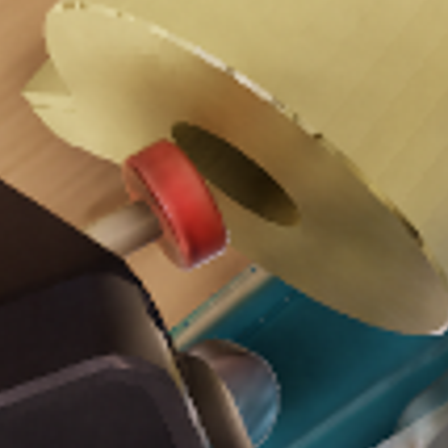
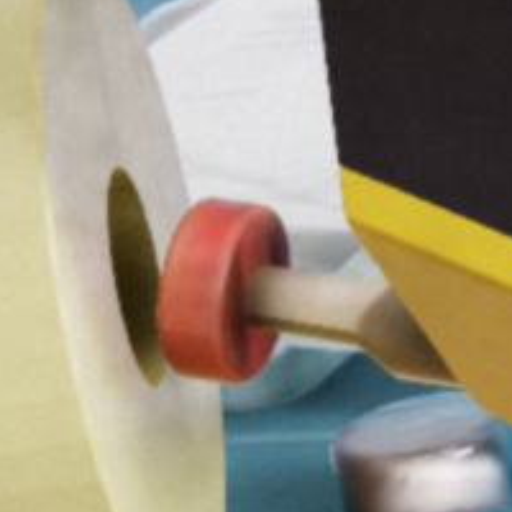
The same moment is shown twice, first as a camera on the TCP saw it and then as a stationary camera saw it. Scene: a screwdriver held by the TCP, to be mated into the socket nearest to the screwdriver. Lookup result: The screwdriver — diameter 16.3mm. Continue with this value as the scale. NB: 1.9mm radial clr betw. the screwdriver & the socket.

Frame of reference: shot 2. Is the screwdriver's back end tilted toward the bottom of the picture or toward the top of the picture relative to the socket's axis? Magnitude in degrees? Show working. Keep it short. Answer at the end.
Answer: Leading end at (191, 285)
20 mm back along its center line: (397, 319)
If it were straight, that would be at (408, 247)
The difference has a component of 68.5 px toward the bottom of the picture
At about 11.25 px/mm, that's 68.5 / 11.25 = 6.1 mm
Its back end leans asin(6.1 / 20) = 18° that way, so its leading end points toward the top of the picture
So: down, 18 degrees
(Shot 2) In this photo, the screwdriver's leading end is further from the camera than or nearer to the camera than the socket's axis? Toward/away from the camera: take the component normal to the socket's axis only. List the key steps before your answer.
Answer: Shot 2: leading end at (191, 285), socket at (137, 277)
Shot 1: leading end at (196, 192), socket at (234, 175)
Let g be the gap along the axis, d the offset away from shot 2's camera, and s the offset downward in shot 2
s ≈ 1.6 mm
In shot 2 it looks 4.6 mm out along the axis: 0.98 g + 0.2 d = 4.6
In shot 1 it looks -2.3 mm across the axis (right is positive): 0.59 d - 0.81 s = -2.3
Solving: g = 5.0 mm, d = -1.7 mm
So: nearer
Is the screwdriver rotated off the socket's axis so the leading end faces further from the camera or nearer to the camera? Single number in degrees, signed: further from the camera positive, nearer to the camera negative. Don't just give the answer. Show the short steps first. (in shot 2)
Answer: If it were straight, the screwdriver would be seen about 79° from end-on
It's seen about 67° from end-on
Its back end leans 79 - 67 = 12° nearer to the camera, so its leading end points further from the camera
So: 12
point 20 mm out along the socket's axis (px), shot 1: (137, 294)
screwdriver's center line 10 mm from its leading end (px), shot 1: (128, 229)
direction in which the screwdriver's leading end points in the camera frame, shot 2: [-0.92, -0.14, 0.36]
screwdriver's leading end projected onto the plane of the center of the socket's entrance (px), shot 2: (136, 295)
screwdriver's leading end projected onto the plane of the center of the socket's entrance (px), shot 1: (220, 162)
